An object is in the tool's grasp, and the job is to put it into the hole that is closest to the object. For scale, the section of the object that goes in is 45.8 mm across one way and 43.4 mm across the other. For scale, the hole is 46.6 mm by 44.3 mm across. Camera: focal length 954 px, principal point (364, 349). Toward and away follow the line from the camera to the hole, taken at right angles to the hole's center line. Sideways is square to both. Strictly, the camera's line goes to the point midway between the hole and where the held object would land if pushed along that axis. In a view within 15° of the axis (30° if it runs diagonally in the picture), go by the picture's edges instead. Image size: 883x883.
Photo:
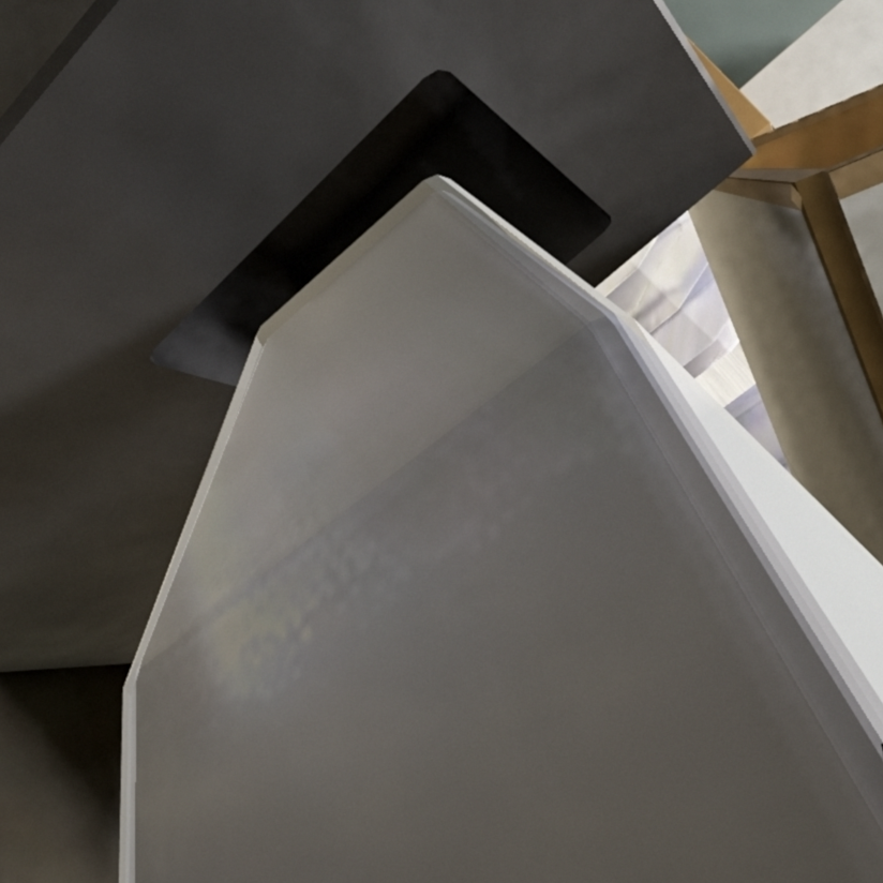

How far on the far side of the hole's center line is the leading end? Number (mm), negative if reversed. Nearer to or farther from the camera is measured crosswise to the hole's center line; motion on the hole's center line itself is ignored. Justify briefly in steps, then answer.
Leading end at (427, 326), hole at (402, 284)
Gap along the axis ≈ 6.2 mm
Pushed straight in, it lands at (403, 289)
Its miss has a component of 4.1 px further from the camera
Scale that way ≈ 4.44 px/mm
Offset = 4.1 / 4.44 = 0.9 mm
So: 0.9
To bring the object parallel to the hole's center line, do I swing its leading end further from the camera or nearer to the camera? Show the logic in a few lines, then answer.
If it were straight, the object would be seen about 60° from end-on
It's seen about 40° from end-on
Its back end leans 60 - 40 = 20° nearer to the camera, so its leading end points further from the camera
So: nearer
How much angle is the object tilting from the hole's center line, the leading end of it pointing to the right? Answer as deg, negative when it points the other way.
8
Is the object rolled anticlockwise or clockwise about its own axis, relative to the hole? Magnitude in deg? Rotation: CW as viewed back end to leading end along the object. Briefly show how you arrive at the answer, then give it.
Across its leading end, its midline runs from (338, 400) to (524, 246)
Matched to the hole, that would run from (339, 401) to (523, 244)
So it's rolled about 1° clockwise
So: 1 degree clockwise
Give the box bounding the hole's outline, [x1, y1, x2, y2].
[142, 61, 616, 424]
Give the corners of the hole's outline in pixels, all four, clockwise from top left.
(439, 61), (616, 221), (379, 424), (142, 361)
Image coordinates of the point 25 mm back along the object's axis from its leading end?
(484, 481)
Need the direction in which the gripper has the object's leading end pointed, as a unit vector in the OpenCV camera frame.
[-0.17, -0.62, 0.76]
